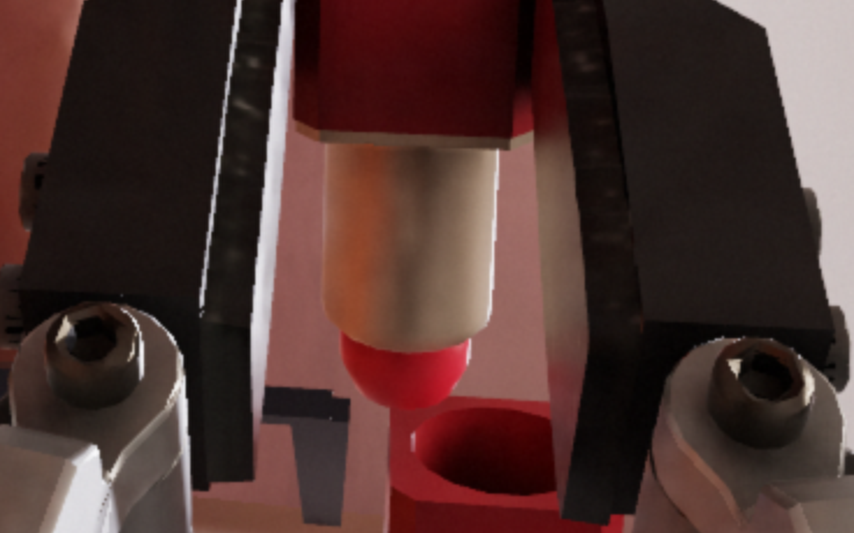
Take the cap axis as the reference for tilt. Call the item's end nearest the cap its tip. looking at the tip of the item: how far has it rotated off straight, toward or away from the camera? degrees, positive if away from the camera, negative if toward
+5°

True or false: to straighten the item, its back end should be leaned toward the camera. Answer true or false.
false

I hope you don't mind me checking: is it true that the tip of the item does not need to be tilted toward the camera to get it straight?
No

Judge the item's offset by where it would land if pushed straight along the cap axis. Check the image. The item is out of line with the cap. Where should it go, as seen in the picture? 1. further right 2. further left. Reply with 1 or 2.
1

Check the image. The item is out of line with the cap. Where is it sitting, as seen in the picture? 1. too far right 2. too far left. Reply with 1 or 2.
2

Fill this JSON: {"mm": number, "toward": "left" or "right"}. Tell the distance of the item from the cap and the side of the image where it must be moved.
{"mm": 9.3, "toward": "right"}
